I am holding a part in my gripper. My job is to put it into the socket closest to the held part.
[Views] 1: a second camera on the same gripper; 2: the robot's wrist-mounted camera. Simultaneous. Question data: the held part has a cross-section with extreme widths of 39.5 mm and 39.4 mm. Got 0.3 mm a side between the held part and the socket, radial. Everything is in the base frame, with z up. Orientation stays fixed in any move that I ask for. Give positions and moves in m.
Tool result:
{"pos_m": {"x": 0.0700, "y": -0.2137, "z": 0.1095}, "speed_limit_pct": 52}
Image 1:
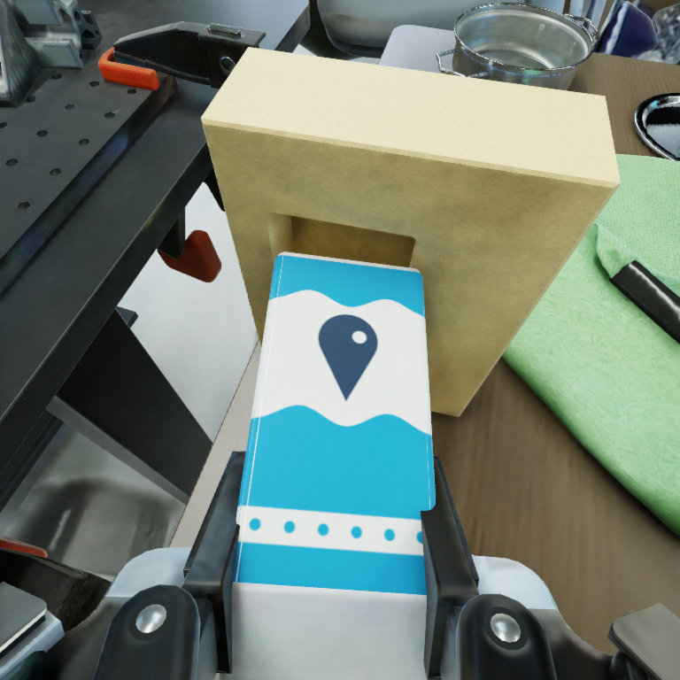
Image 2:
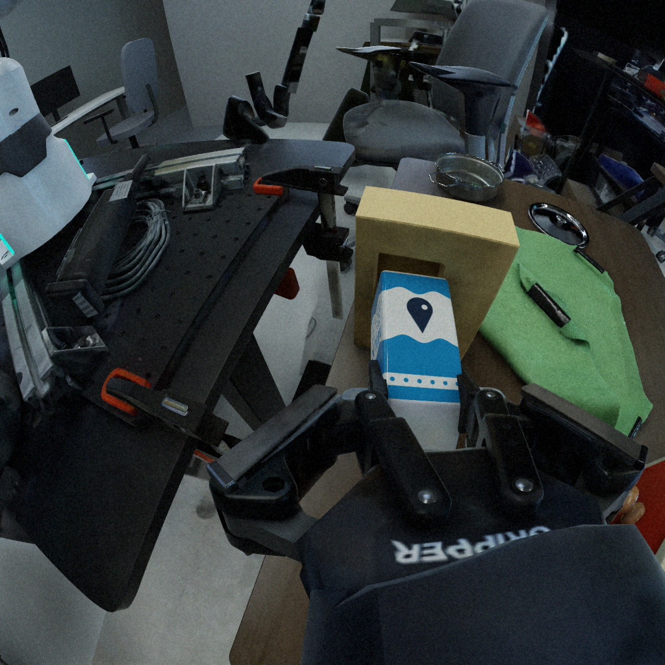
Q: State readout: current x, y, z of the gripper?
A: {"x": 0.0700, "y": -0.2137, "z": 0.1095}
